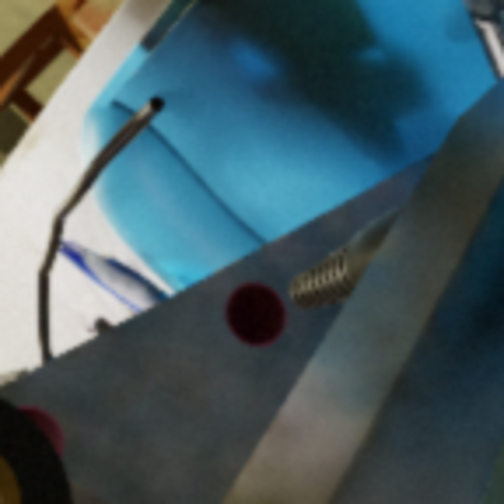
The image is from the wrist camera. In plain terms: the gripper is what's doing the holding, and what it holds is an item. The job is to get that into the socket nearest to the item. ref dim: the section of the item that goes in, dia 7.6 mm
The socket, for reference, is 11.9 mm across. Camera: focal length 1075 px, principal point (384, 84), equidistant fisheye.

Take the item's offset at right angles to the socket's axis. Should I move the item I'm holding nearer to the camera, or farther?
I should move it nearer.
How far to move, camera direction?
1.6 mm toward the camera.
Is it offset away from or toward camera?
Away
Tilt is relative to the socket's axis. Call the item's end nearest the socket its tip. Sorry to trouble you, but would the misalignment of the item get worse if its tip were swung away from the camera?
Yes
